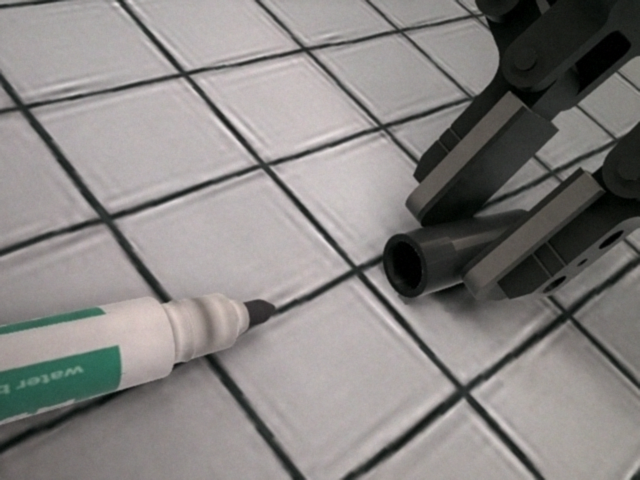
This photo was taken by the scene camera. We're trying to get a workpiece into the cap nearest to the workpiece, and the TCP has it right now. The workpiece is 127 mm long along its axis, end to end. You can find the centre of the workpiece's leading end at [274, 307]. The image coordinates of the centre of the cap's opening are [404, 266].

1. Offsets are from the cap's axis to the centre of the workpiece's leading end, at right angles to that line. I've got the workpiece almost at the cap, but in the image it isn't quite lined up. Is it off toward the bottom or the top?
bottom
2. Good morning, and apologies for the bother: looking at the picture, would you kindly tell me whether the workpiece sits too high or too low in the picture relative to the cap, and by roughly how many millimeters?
Too low, by 1 mm
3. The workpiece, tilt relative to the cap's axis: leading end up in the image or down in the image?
down
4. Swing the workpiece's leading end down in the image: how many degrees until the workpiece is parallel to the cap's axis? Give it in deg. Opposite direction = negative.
-2
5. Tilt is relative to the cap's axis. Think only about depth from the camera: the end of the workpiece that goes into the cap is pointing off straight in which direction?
Away from the camera
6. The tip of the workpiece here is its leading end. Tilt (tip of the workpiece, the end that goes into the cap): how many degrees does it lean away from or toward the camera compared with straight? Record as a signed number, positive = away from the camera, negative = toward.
3°
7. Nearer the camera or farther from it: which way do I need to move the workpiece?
Farther from it.
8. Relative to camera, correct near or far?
Far
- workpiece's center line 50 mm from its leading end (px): [19, 369]
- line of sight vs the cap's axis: 49°
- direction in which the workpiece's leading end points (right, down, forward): [0.78, -0.14, 0.61]
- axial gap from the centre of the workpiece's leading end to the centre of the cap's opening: 40 mm
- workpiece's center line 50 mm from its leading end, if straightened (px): [18, 380]
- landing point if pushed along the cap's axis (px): [416, 267]
